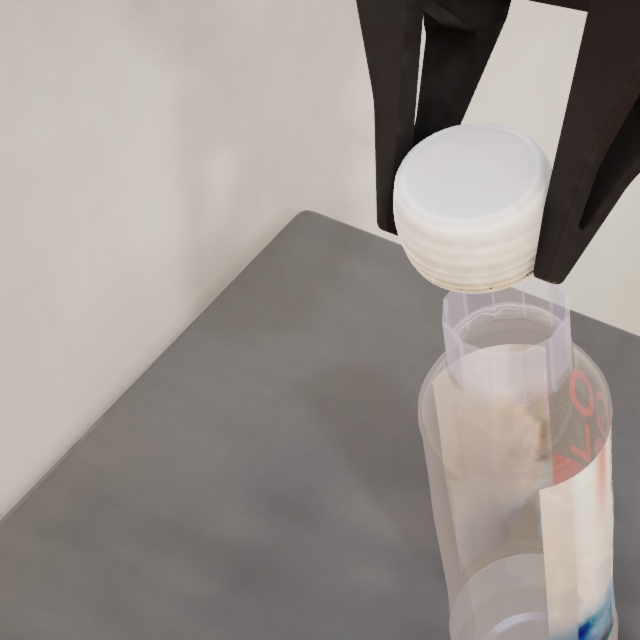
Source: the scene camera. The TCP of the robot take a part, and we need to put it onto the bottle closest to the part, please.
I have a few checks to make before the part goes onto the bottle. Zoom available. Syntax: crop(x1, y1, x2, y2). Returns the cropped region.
crop(330, 110, 640, 420)
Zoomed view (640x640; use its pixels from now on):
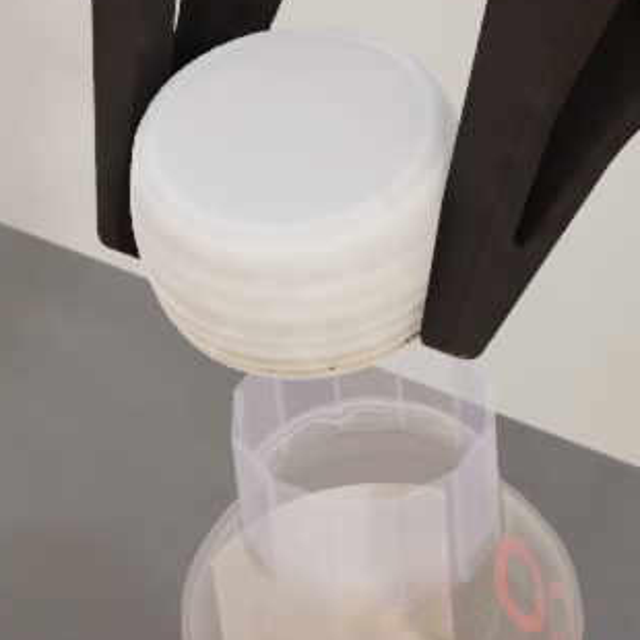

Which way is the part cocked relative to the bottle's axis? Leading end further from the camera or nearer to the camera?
further

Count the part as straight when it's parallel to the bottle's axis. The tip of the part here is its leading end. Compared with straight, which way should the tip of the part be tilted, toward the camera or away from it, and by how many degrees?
Toward the camera, 2°

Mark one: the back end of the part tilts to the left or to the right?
left

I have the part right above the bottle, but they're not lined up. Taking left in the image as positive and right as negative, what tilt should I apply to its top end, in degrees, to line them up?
-2°

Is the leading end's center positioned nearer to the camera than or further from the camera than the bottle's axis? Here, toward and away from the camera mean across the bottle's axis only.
nearer

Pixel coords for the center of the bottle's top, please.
[362, 409]

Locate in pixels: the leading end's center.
[311, 267]

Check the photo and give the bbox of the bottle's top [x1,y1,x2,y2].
[231, 317, 495, 507]

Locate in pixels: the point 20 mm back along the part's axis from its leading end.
[294, 154]

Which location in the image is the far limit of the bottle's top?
[353, 316]

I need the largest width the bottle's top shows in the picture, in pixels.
265 px

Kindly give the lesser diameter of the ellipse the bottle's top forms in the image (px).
189 px

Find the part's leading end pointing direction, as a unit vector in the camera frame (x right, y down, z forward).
[0.18, 0.65, 0.74]

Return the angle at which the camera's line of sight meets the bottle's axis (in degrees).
44°

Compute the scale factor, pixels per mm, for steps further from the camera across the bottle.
5.4

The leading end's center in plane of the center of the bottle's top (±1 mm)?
no

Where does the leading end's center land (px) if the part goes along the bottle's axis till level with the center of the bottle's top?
[328, 436]
